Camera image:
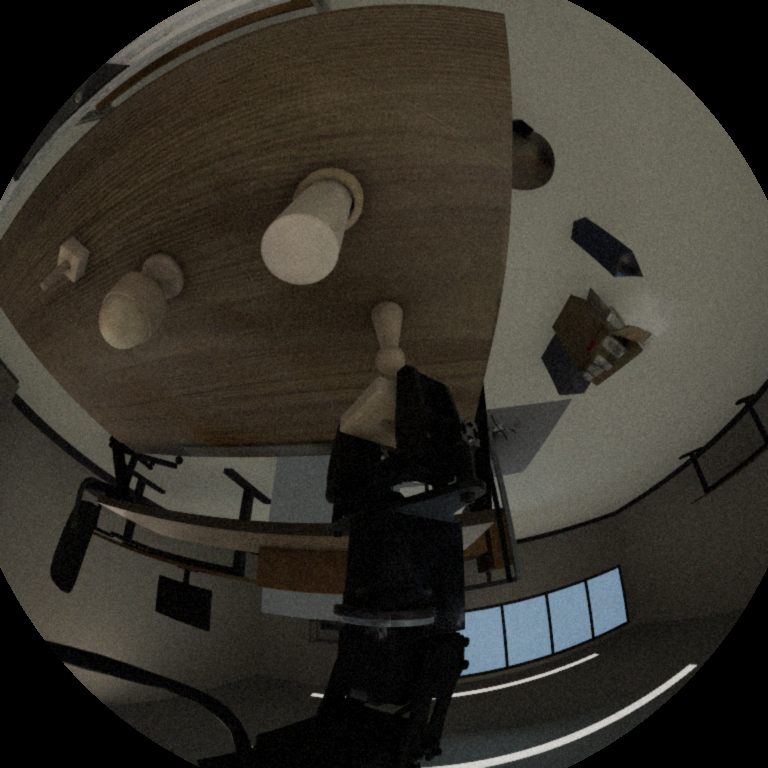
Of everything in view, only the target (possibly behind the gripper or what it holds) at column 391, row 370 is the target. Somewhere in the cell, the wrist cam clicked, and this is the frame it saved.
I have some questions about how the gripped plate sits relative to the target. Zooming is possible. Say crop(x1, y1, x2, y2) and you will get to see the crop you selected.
crop(340, 330, 490, 480)
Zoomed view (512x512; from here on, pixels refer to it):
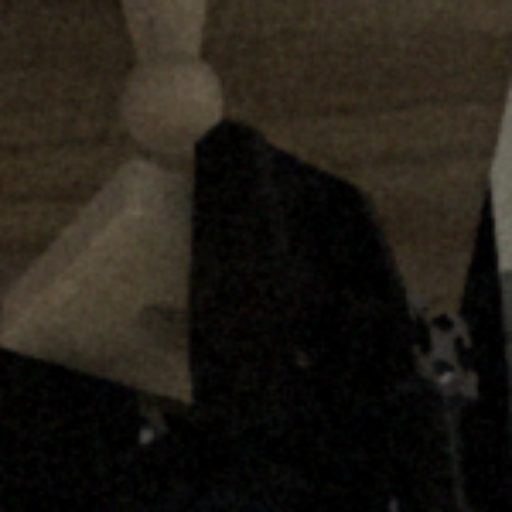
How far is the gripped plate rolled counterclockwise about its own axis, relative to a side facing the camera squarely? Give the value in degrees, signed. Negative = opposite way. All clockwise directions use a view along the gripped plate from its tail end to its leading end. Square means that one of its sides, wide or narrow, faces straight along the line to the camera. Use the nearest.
-32
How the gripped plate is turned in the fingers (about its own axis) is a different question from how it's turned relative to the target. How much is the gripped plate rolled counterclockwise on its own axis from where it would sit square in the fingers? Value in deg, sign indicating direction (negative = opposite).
6
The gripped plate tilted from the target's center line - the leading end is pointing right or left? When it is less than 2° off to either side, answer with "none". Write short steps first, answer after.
Leading end at (187, 275)
10 mm back along its center line: (186, 328)
If it were straight, that would be at (190, 328)
The difference has a component of 3.9 px left
At about 6.5 px/mm, that's 3.9 / 6.5 = 0.6 mm
Its tail end leans asin(0.6 / 10) = 3° that way, so its leading end points right
Answer: Right
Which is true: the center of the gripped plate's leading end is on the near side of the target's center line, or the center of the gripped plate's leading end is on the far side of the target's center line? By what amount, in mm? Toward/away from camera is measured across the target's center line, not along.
Near side, 6.6 mm
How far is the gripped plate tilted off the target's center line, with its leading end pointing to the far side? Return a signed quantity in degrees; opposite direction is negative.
-1
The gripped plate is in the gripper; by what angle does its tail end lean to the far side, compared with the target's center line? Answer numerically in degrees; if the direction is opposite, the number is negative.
1
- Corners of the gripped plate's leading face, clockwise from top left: (128, 149), (384, 252), (230, 367), (1, 294)
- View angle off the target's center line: 47°
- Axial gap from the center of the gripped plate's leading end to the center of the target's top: 36.4 mm
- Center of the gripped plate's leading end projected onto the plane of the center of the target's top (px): (175, 112)
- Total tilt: 4°
